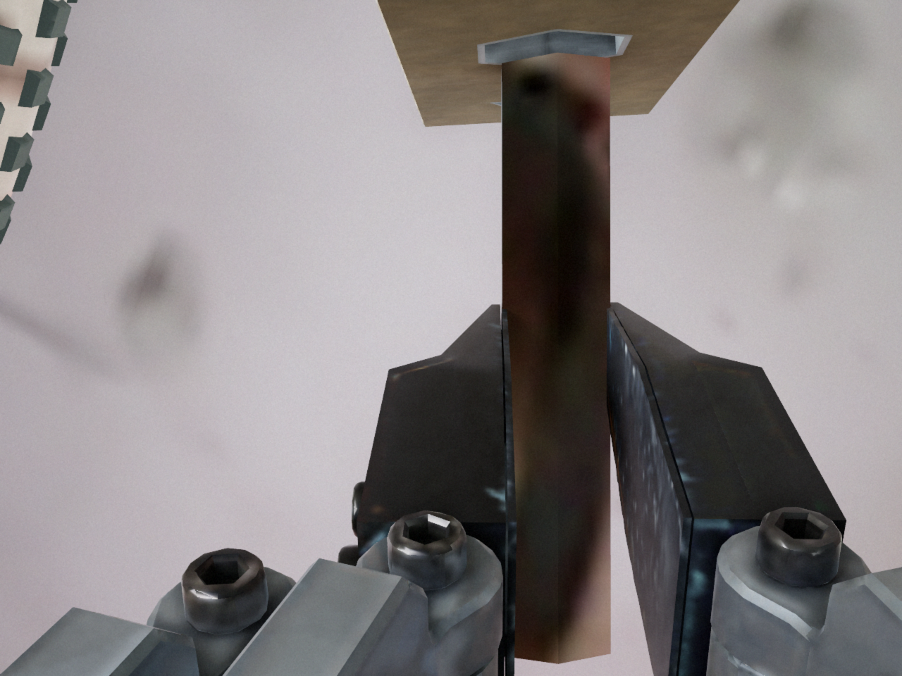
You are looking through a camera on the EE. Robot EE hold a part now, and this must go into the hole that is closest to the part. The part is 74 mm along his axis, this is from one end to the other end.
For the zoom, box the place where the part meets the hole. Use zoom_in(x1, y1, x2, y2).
zoom_in(300, 0, 830, 530)
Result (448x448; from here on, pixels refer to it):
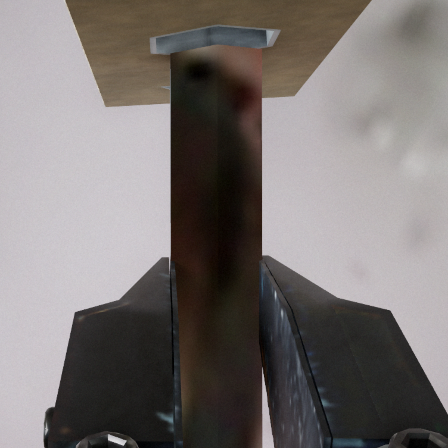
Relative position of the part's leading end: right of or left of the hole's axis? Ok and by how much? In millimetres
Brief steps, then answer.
Leading end at (214, 57), hole at (213, 42)
Gap along the axis ≈ 0.8 mm
Pushed straight in, it lands at (214, 52)
Its miss has a component of 0.6 px right
Scale that way ≈ 6.82 px/mm
Offset = 0.6 / 6.82 = 0.1 mm
Answer: 0.1 mm right
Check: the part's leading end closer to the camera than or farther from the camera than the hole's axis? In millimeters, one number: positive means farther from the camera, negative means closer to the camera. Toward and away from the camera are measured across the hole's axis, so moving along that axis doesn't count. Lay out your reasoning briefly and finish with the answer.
Leading end at (214, 57), hole at (213, 42)
Gap along the axis ≈ 0.8 mm
Pushed straight in, it lands at (214, 52)
Its miss has a component of 10.3 px farther from the camera
Scale that way ≈ 1.64 px/mm
Offset = 10.3 / 1.64 = 6.3 mm
Answer: 6.3
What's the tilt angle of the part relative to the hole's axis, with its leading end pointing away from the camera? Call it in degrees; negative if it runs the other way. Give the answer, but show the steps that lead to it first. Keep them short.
Leading end at (214, 57)
50 mm back along its center line: (226, 387)
If it were straight, that would be at (229, 386)
The difference has a component of 1.8 px closer to the camera
At about 1.0 px/mm, that's 1.8 / 1.0 = 1.8 mm
Its rear end leans asin(1.8 / 50) = 2° that way, so its leading end points farther from the camera
Answer: 2
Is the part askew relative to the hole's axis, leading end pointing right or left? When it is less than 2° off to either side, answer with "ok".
ok
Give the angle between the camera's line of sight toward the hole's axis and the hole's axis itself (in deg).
76
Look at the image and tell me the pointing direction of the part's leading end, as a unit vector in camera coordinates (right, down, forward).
[-0.04, -1.00, 0.01]
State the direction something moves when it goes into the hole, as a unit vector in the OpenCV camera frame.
[-0.05, -1.00, -0.03]
